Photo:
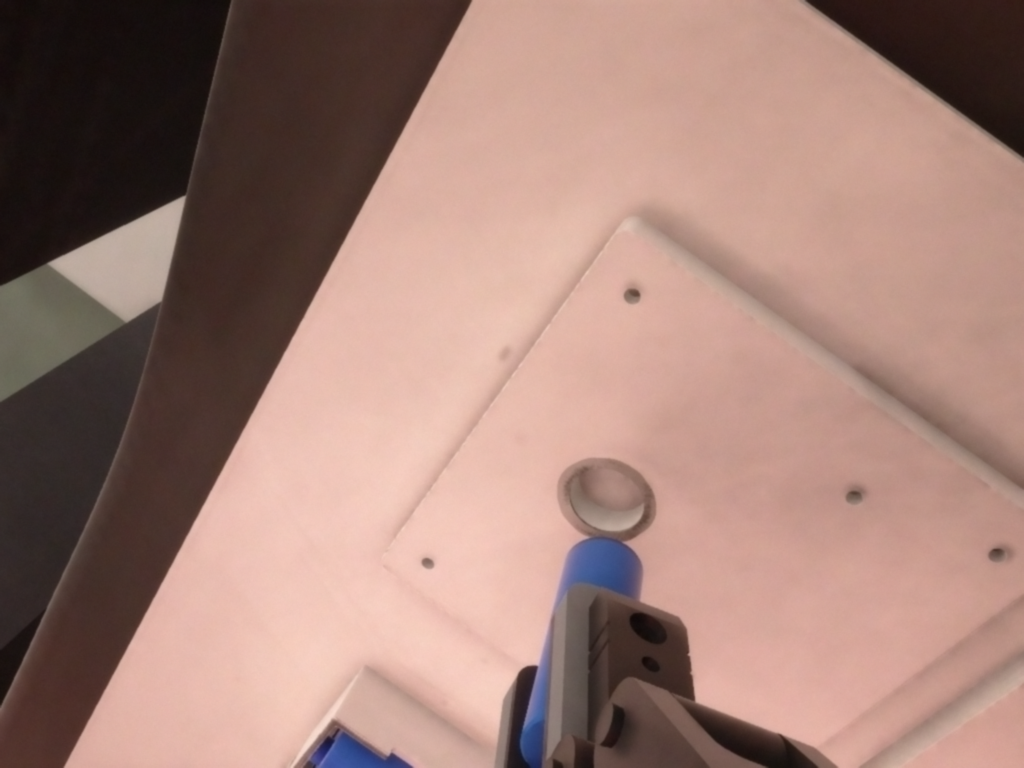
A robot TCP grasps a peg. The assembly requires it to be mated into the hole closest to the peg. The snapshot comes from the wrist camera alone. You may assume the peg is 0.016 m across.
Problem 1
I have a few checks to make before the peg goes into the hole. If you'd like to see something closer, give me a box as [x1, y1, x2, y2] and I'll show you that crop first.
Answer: [520, 370, 770, 620]
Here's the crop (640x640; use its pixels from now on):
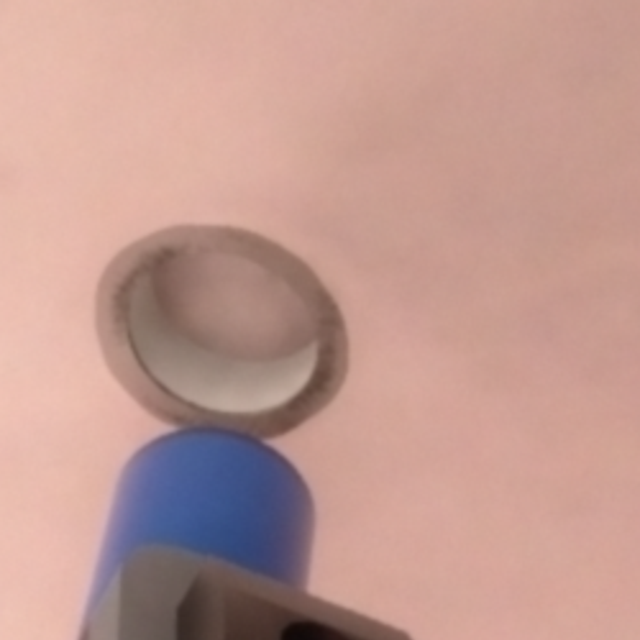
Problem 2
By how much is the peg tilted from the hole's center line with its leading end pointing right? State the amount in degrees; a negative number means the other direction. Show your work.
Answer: Leading end at (214, 509)
10 mm back along its center line: (199, 587)
If it were straight, that would be at (185, 589)
The difference has a component of 12.2 px right
At about 13.47 px/mm, that's 12.2 / 13.47 = 0.9 mm
Its back end leans asin(0.9 / 10) = 5° that way, so its leading end points left
Answer: -5
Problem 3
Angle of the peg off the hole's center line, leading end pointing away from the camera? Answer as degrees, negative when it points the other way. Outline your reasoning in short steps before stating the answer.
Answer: If it were straight, the peg would be seen about 39° from end-on
It's seen about 36° from end-on
Its back end leans 39 - 36 = 3° toward the camera, so its leading end points away from the camera
Answer: 3
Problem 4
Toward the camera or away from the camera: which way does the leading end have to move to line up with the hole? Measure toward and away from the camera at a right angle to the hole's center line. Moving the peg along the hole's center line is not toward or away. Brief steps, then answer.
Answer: Leading end at (214, 509), hole at (221, 336)
Gap along the axis ≈ 23.7 mm
Pushed straight in, it lands at (272, 344)
Its miss has a component of 10.7 px toward the camera
Scale that way ≈ 9.41 px/mm
Offset = 10.7 / 9.41 = 1.1 mm
Answer: away
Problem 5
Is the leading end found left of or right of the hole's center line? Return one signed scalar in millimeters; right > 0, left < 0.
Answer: 4.4
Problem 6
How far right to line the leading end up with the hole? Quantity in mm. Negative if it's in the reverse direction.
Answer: -4.4
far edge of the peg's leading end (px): (185, 586)
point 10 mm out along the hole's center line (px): (196, 401)
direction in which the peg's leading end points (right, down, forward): [0.19, -0.42, 0.89]
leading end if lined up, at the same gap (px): (157, 499)
